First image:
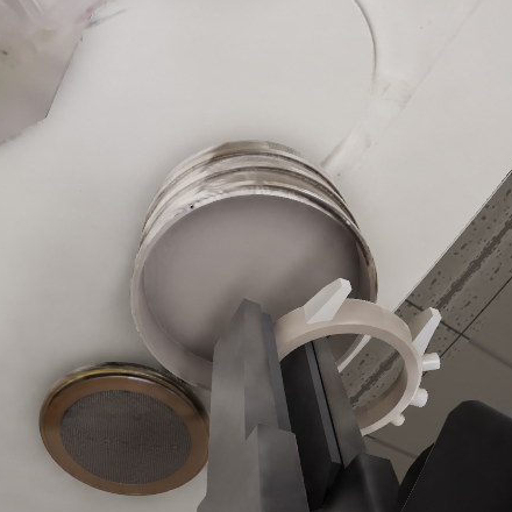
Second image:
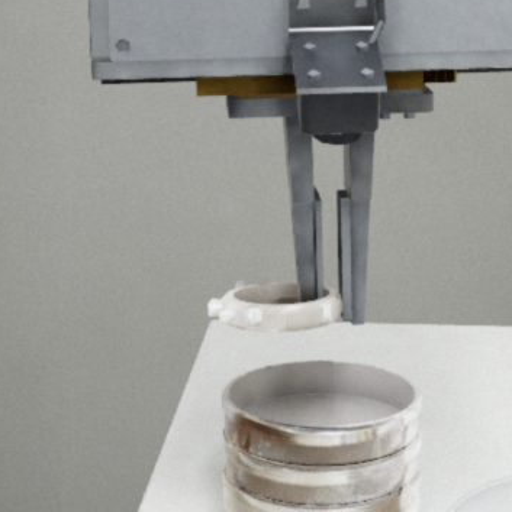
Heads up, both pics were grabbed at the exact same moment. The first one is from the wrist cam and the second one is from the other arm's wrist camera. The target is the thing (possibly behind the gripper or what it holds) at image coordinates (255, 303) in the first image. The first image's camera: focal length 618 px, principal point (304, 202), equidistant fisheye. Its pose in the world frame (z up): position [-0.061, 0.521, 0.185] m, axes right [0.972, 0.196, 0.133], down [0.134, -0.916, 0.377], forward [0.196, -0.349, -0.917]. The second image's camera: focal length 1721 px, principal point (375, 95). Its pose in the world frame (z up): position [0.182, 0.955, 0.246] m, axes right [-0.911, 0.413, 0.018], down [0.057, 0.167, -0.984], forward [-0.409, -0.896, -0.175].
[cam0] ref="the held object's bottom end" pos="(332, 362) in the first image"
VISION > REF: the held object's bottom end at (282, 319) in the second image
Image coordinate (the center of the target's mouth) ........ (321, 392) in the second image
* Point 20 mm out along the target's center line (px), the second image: (322, 336)
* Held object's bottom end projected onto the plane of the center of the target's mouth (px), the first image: (314, 300)
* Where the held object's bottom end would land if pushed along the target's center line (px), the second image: (281, 401)
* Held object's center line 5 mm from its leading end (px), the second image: (281, 305)
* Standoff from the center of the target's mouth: 29 mm
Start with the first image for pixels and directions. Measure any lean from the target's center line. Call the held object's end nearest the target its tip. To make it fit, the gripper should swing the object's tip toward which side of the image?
Left
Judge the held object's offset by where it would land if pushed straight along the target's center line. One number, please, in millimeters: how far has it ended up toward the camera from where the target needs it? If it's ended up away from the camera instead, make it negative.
-3 mm
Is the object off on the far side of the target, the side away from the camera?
Yes
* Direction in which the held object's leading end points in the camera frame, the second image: [0.02, 0.99, 0.10]
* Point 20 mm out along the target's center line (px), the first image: (260, 345)
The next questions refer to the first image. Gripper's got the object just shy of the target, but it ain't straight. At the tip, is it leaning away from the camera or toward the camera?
Toward
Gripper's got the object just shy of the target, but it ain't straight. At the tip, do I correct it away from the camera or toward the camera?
Away
